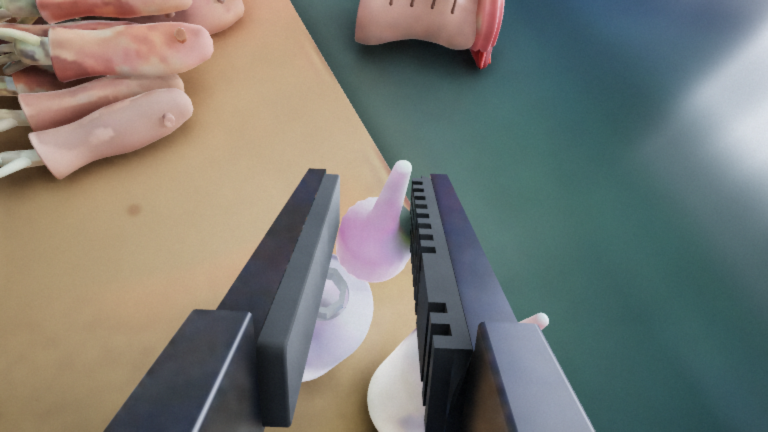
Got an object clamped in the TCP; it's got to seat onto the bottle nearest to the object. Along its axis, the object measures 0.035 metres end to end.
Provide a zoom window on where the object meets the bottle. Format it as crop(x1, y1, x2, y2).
crop(260, 160, 470, 370)
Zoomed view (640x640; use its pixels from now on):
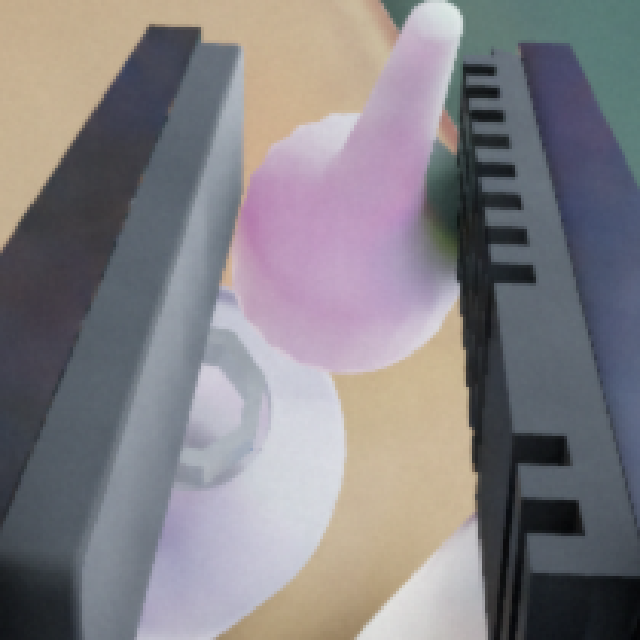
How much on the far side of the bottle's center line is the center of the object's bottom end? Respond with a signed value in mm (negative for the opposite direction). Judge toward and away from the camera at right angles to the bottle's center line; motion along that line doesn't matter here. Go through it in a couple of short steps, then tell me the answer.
Lower end at (340, 270), bottle at (189, 392)
Gap along the axis ≈ 17.7 mm
Pushed straight on, it lands at (315, 346)
Its miss has a component of 69.9 px further from the camera
Scale that way ≈ 11.5 px/mm
Offset = 69.9 / 11.5 = 6.1 mm
Answer: 6.1
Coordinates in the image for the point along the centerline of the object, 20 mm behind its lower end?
(384, 145)
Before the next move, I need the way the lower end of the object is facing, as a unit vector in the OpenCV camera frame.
[-0.16, 0.44, 0.88]
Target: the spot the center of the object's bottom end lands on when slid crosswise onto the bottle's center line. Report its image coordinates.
(196, 320)
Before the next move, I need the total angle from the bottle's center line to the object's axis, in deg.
1 deg
